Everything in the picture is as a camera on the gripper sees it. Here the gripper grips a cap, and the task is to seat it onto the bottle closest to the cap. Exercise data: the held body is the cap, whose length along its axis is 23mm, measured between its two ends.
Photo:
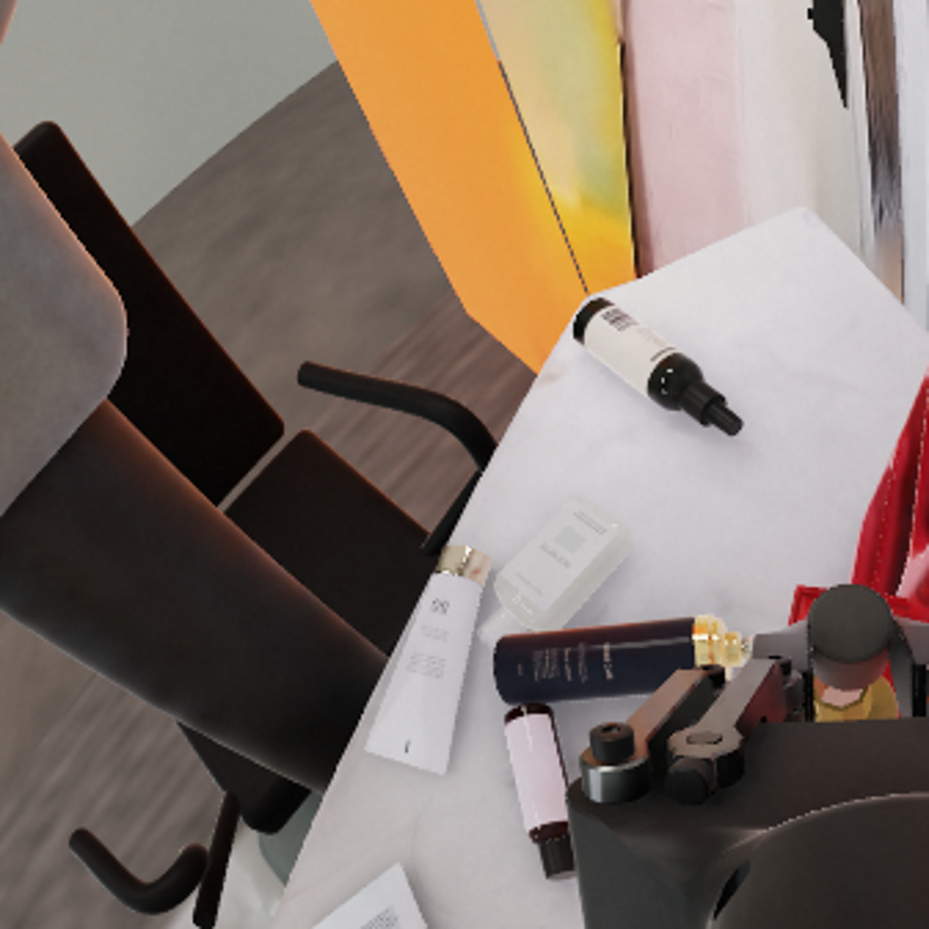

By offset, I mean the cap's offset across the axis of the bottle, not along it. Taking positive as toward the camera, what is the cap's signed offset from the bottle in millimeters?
-3.9 mm
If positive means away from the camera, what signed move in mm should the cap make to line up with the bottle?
-3.9 mm
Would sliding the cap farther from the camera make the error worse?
Yes
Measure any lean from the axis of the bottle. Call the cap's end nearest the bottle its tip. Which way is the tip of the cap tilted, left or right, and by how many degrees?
Left, 4 degrees
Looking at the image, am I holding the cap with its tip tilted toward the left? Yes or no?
Yes
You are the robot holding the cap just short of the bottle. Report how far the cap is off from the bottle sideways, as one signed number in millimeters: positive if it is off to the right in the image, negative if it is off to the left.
+3.6 mm
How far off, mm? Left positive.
-3.6 mm
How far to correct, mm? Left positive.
3.6 mm
